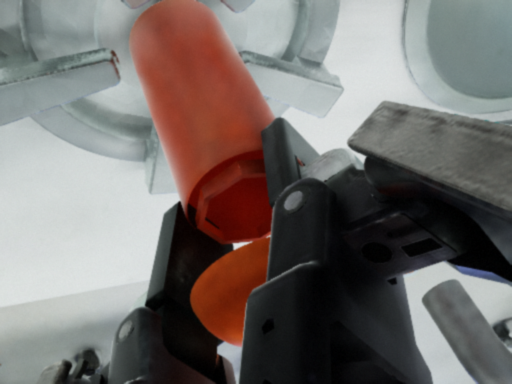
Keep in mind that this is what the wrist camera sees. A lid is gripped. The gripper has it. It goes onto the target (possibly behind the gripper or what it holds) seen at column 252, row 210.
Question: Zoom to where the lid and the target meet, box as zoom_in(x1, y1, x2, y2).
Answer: zoom_in(90, 110, 360, 380)
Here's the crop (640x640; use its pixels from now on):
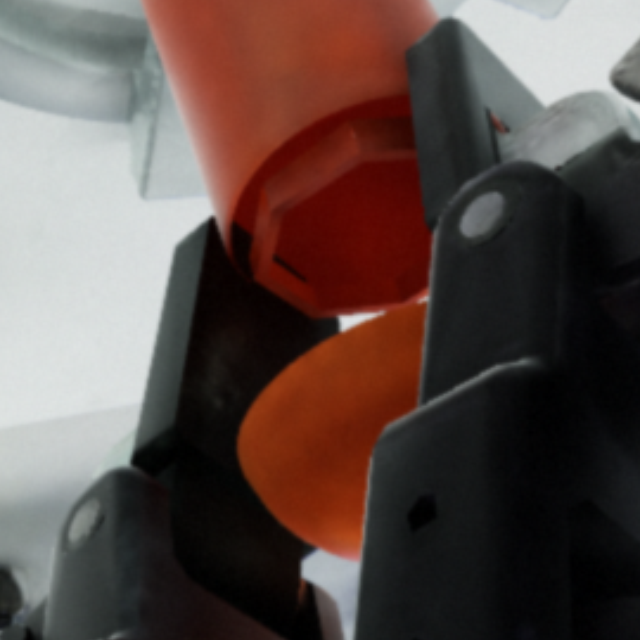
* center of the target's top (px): (384, 237)

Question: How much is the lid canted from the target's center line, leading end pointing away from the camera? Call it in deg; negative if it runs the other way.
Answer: -1

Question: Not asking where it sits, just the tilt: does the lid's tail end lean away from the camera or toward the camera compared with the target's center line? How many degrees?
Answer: away, 1°
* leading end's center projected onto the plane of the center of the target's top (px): (355, 231)
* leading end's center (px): (414, 401)

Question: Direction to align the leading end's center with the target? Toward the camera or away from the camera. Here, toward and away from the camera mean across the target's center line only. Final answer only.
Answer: away
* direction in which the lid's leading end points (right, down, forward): [-0.28, -0.74, 0.61]
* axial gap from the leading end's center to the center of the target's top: 22 mm
